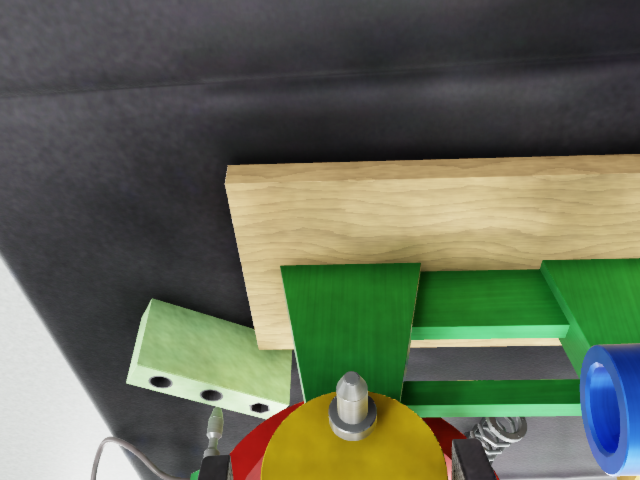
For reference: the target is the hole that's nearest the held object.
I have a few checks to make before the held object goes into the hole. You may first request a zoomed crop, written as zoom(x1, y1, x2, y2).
zoom(150, 370, 250, 470)
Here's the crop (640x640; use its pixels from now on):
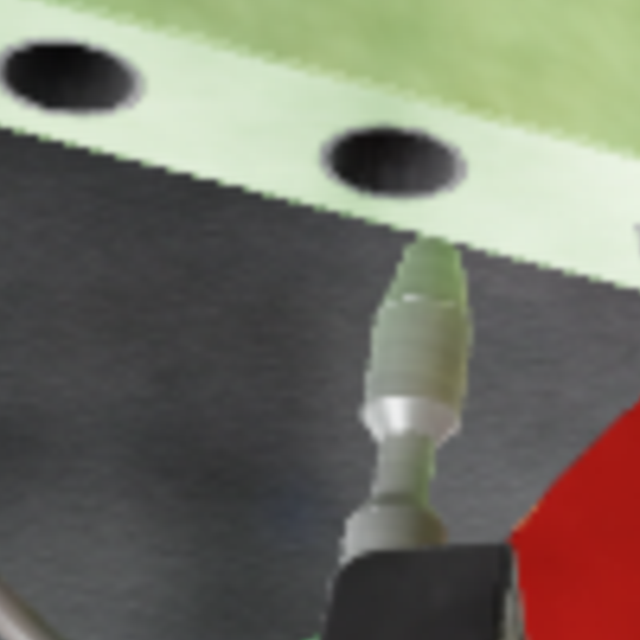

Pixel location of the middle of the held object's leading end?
[433, 247]

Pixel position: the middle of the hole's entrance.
[392, 163]

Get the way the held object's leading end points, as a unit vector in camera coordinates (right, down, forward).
[0.02, -0.74, 0.67]

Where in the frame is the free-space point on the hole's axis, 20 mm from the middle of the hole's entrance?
[352, 453]

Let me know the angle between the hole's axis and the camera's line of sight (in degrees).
61°

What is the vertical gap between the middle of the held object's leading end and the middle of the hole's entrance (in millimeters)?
6.0 mm

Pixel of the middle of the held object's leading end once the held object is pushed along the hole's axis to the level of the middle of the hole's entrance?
[444, 162]

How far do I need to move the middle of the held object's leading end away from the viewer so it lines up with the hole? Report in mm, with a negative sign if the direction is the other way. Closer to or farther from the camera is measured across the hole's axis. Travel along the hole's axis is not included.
+0.7

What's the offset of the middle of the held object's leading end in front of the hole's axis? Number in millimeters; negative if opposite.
+0.7

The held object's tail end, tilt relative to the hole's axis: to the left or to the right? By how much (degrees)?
0°
